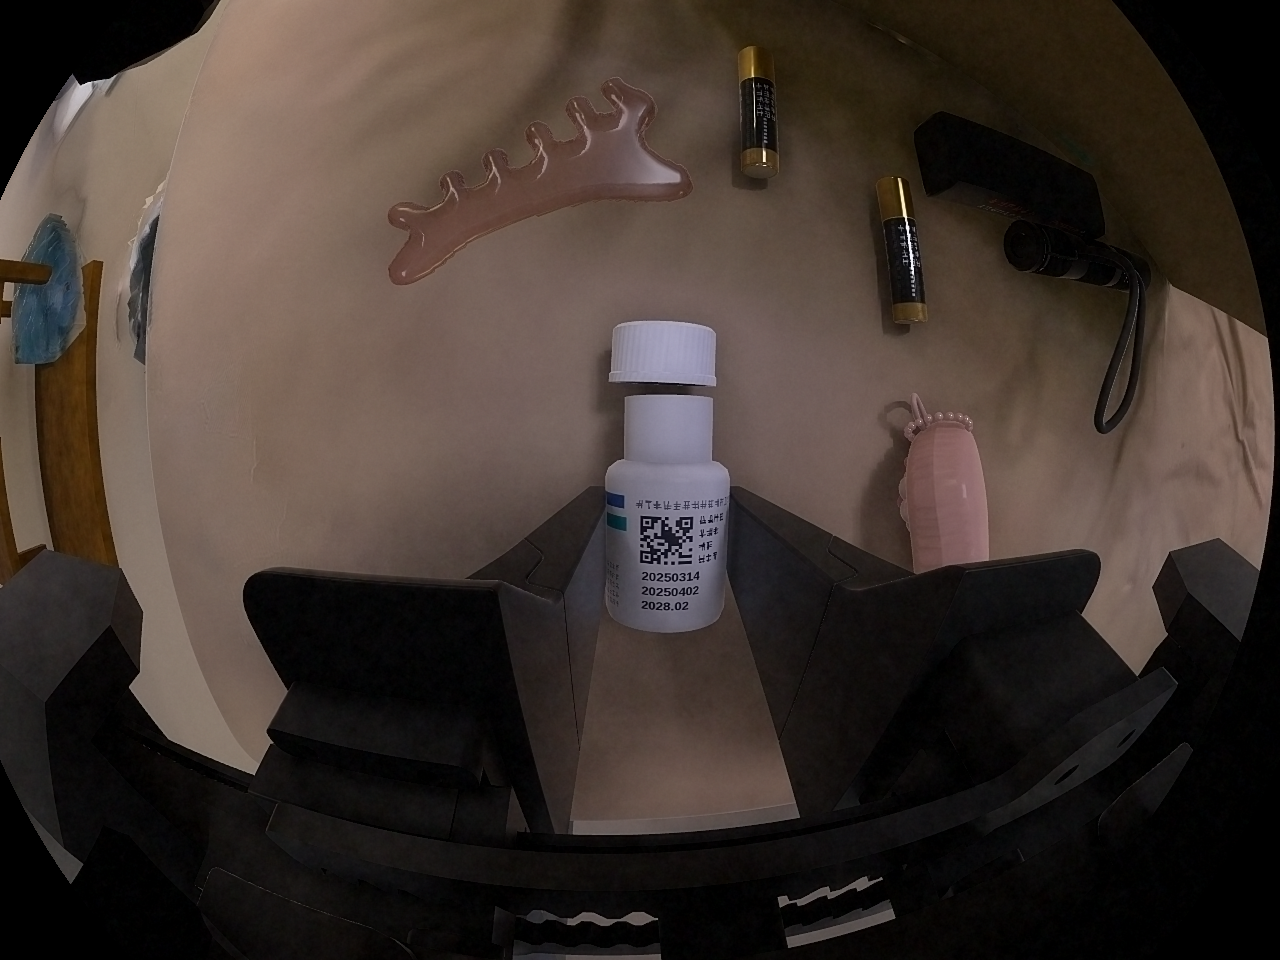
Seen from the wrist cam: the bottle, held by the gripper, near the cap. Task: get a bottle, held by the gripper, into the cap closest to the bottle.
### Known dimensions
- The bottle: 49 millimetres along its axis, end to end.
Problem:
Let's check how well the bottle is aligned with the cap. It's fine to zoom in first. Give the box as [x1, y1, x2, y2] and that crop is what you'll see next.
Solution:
[450, 280, 860, 690]
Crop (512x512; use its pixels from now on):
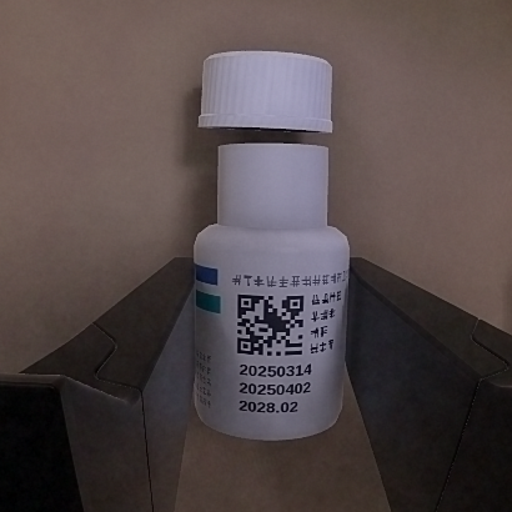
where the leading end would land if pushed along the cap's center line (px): (274, 128)
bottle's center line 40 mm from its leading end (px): (269, 372)
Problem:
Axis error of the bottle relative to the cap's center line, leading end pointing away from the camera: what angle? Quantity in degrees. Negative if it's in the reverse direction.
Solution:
4
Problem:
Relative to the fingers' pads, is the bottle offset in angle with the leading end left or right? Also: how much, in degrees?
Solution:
0°
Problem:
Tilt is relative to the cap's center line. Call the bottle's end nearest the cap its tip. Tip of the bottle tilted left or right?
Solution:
Left
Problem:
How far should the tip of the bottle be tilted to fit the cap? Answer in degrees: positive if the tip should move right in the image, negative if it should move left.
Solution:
+2°
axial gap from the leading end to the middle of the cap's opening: 3 mm
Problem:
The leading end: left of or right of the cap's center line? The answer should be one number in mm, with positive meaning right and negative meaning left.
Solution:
2
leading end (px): (273, 147)
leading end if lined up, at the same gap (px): (264, 146)
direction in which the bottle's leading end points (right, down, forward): [0.01, -0.99, -0.10]
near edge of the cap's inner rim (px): (264, 127)
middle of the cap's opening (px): (265, 129)
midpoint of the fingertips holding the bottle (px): (256, 285)
